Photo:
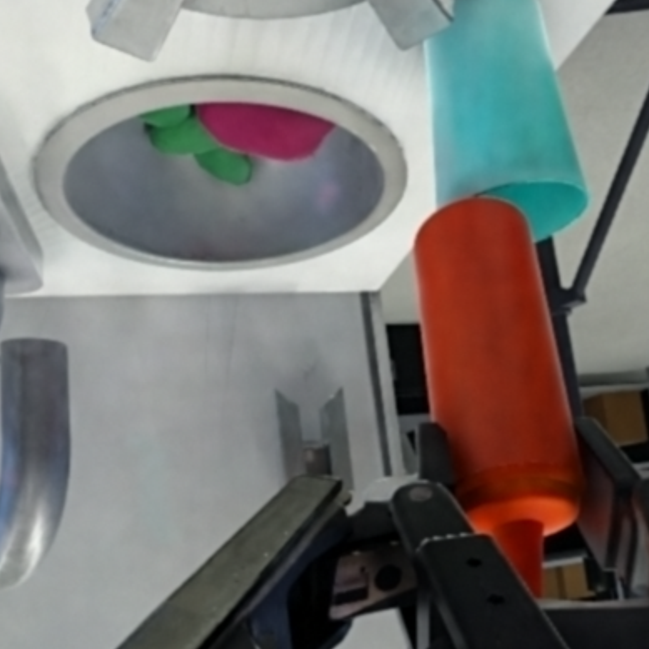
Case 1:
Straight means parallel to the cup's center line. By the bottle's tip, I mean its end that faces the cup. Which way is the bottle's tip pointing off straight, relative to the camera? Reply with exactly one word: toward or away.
away
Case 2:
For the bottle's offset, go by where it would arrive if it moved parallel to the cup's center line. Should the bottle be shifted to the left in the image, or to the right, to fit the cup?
It should be shifted to the right.
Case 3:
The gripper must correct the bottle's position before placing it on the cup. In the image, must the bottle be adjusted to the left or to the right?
To the right
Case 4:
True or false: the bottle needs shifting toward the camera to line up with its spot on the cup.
False
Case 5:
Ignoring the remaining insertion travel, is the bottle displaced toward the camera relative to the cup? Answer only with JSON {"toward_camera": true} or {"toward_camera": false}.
{"toward_camera": true}
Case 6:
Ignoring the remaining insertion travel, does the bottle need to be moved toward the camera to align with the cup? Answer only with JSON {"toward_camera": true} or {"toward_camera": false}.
{"toward_camera": false}
